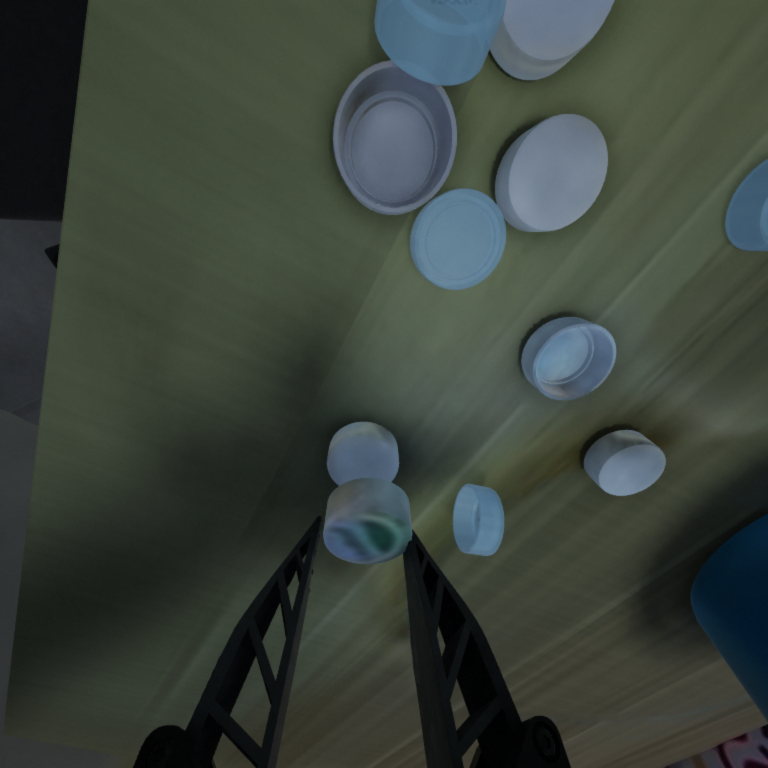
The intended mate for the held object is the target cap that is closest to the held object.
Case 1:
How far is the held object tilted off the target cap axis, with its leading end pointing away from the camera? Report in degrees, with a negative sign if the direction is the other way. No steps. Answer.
-6
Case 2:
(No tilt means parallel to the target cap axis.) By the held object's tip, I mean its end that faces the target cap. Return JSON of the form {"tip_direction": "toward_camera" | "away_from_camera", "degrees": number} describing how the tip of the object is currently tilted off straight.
{"tip_direction": "toward_camera", "degrees": 6}
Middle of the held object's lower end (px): (368, 505)
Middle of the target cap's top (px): (363, 466)
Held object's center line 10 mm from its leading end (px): (368, 528)
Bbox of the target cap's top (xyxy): [327, 436, 399, 494]
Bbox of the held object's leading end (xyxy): [327, 477, 409, 531]
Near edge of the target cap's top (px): (363, 436)
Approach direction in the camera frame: [-0.03, -0.42, 0.91]
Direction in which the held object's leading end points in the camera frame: [-0.03, -0.51, 0.86]
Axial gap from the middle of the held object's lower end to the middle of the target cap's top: 23.4 mm
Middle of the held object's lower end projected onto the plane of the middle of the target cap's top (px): (369, 467)
